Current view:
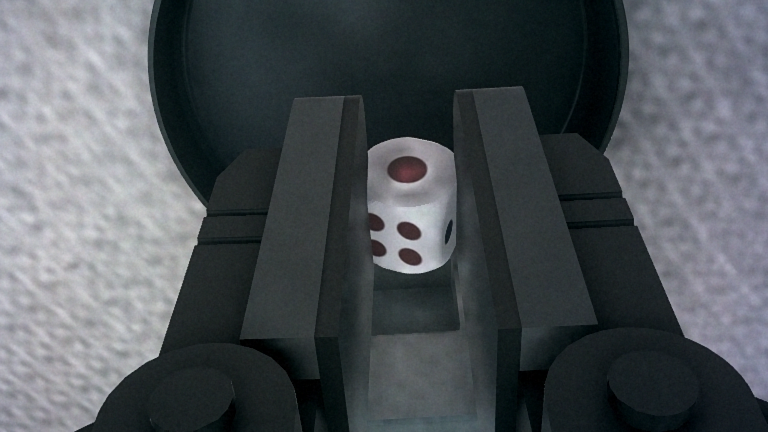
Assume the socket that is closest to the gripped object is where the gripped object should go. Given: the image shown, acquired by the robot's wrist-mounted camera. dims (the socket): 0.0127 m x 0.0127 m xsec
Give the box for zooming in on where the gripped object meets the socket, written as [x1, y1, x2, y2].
[210, 52, 590, 432]
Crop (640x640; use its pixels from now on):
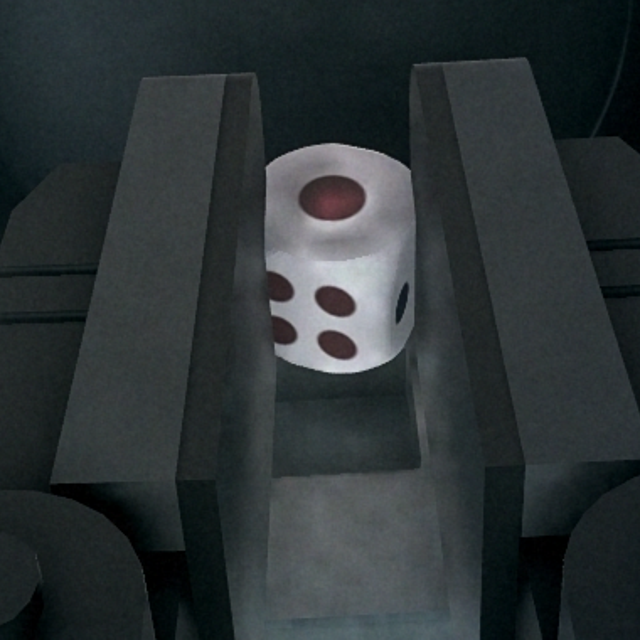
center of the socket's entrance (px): (337, 410)
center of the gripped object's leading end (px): (337, 314)
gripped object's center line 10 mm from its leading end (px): (332, 208)
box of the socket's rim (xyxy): [259, 346, 422, 478]
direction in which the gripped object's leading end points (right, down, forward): [0.05, 0.69, 0.72]
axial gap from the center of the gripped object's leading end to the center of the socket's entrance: 0.0197 m
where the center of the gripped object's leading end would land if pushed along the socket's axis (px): (343, 479)
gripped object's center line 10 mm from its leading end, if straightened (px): (333, 210)

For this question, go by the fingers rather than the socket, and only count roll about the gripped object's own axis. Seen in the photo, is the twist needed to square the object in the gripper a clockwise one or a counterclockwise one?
It's a counterclockwise twist.

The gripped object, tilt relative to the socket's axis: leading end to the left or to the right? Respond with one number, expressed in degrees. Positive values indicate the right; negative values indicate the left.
0

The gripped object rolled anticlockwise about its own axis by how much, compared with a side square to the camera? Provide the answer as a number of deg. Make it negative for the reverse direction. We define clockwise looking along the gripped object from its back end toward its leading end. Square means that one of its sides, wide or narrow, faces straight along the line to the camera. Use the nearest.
-22

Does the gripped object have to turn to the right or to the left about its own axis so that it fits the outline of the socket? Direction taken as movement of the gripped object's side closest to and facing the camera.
right

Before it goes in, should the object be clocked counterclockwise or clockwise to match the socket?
counterclockwise

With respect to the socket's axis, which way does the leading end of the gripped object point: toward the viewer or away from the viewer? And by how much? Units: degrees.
1° toward

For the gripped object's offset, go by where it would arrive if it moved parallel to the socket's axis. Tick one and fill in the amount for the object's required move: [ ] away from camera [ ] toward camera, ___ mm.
Away from camera, 6.9 mm

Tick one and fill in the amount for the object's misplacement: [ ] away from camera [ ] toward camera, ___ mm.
Toward camera, 6.9 mm

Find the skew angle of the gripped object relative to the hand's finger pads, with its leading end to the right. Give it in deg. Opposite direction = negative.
0
